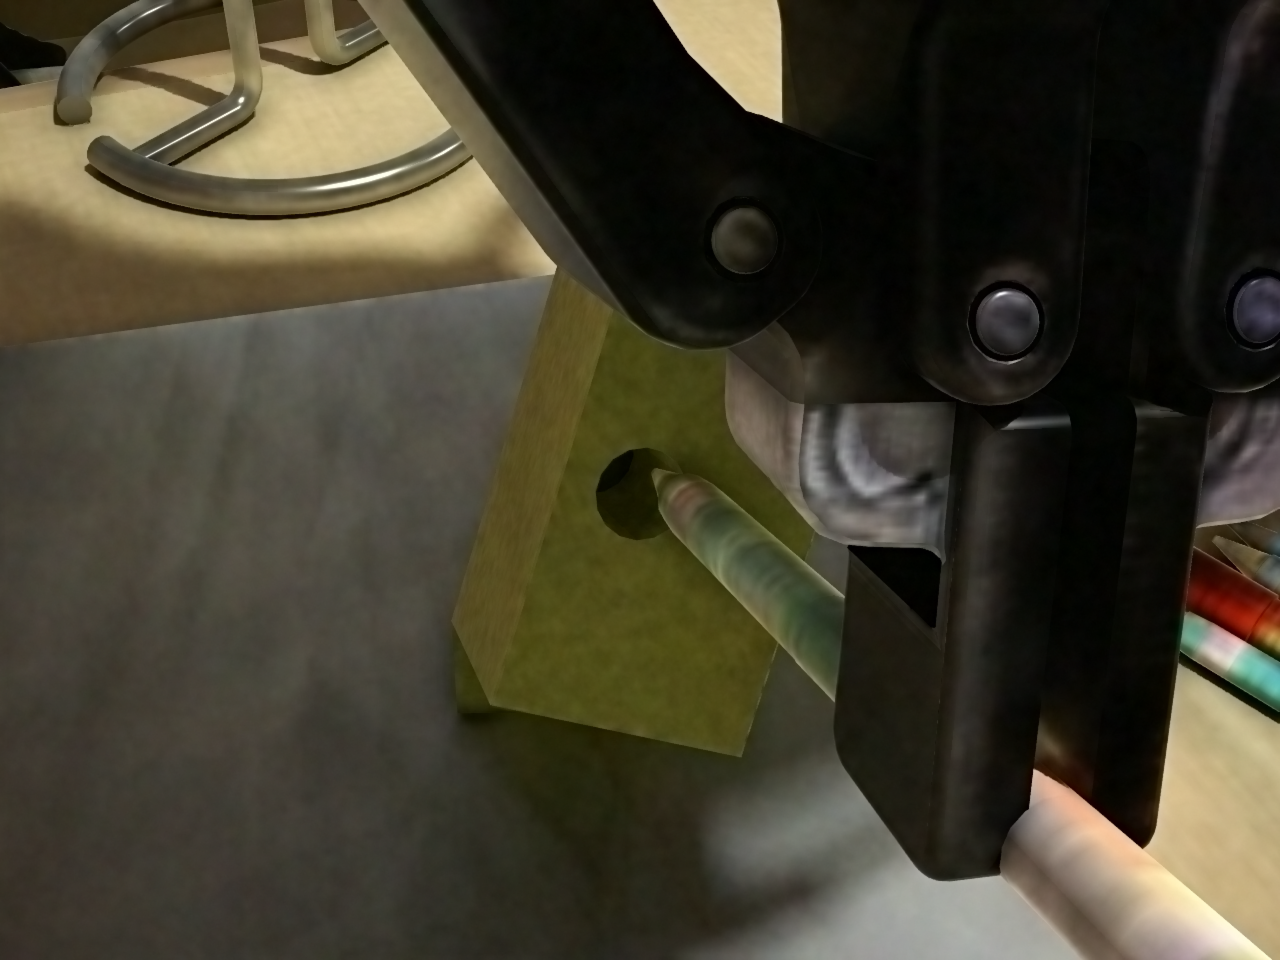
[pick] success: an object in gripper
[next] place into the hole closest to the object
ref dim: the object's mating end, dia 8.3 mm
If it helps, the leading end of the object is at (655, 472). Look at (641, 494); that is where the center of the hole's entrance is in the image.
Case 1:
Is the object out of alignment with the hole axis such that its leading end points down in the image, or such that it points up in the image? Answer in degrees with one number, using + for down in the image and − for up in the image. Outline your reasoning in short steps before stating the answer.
Leading end at (655, 472)
50 mm back along its center line: (774, 585)
If it were straight, that would be at (774, 565)
The difference has a component of 20.9 px down in the image
At about 8.56 px/mm, that's 20.9 / 8.56 = 2.4 mm
Its back end leans asin(2.4 / 50) = 3° that way, so its leading end points up in the image
Final answer: -3
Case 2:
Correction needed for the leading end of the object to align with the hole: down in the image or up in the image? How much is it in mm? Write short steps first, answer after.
Leading end at (655, 472), hole at (641, 494)
Gap along the axis ≈ 0.1 mm
Pushed straight in, it lands at (655, 472)
Its miss has a component of 20.7 px up in the image
Scale that way ≈ 6.79 px/mm
Offset = 20.7 / 6.79 = 3.0 mm
Final answer: down, 3.0 mm
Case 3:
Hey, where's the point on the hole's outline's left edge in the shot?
(595, 497)
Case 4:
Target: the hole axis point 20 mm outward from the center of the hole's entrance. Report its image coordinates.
(681, 527)
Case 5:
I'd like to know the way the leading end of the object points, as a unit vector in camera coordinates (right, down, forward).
[-0.26, -0.26, 0.93]
